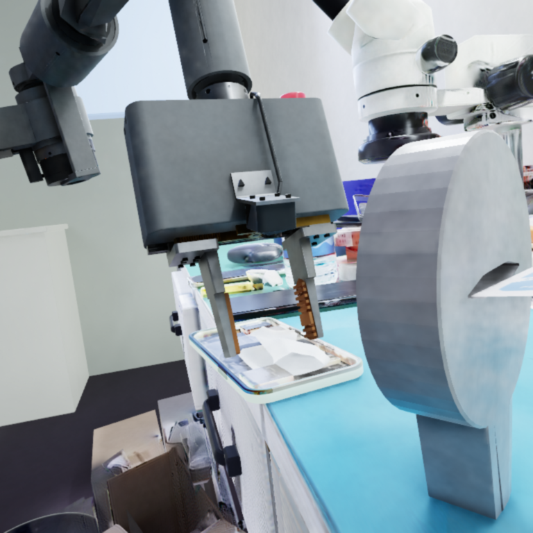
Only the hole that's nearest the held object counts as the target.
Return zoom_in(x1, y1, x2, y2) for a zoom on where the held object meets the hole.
zoom_in(343, 180, 533, 370)
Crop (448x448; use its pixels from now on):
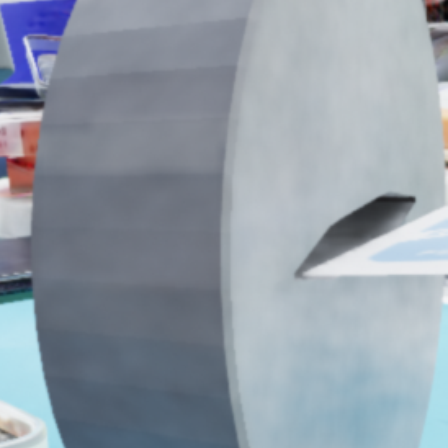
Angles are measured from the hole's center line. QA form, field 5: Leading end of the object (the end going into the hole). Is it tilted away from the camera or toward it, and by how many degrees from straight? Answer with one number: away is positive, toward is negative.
8°
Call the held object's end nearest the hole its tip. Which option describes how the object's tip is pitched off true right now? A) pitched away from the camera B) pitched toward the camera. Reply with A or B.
A
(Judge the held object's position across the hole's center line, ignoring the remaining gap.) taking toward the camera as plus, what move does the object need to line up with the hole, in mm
-10.4 mm
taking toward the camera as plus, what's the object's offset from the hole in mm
+10.4 mm
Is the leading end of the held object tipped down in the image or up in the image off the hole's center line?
Down
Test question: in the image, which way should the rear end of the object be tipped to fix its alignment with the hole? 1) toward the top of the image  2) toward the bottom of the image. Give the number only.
2
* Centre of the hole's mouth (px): (362, 233)
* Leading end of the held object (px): (391, 232)
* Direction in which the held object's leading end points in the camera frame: [-0.65, 0.06, 0.76]
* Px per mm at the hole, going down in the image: 8.0
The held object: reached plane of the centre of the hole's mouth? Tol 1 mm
No
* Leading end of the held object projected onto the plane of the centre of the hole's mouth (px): (336, 230)
